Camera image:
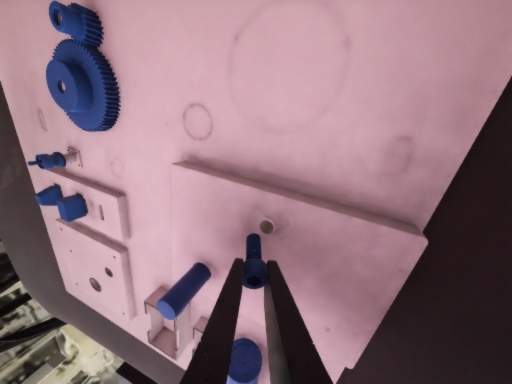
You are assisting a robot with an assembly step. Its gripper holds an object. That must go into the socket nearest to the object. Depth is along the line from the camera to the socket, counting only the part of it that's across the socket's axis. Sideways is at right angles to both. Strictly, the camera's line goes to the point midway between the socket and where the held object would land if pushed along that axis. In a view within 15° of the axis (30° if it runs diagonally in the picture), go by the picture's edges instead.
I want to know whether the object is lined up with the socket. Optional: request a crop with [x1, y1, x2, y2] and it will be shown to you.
[190, 200, 290, 300]
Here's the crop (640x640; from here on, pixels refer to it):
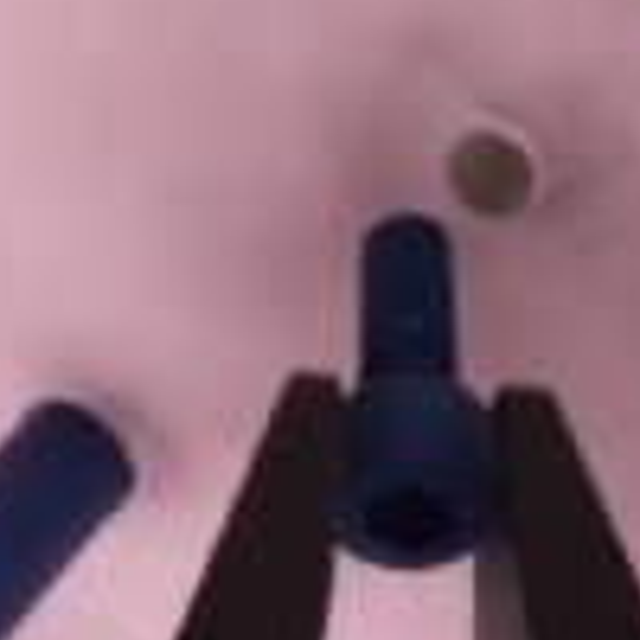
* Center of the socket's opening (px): [489, 175]
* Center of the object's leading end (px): [406, 242]
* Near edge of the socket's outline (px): [513, 143]
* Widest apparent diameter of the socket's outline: 96 px
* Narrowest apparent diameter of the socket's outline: 78 px
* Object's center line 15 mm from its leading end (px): [408, 374]
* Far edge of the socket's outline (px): [466, 206]
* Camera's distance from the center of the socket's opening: 12.1 cm
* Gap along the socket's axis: 9.0 mm
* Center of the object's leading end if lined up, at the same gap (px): [456, 223]
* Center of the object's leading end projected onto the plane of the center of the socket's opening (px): [442, 194]
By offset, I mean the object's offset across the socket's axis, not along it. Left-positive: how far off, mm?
2.6 mm
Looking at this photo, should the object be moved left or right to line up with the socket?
It should be moved right.
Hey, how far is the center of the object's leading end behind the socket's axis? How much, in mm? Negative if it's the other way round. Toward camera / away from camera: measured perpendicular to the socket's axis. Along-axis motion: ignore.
5.1
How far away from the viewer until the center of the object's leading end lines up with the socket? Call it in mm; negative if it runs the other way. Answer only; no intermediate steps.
-5.1
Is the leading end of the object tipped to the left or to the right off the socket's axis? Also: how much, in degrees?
25 degrees left
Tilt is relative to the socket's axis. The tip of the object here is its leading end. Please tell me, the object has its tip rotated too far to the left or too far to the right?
Too far to the left.
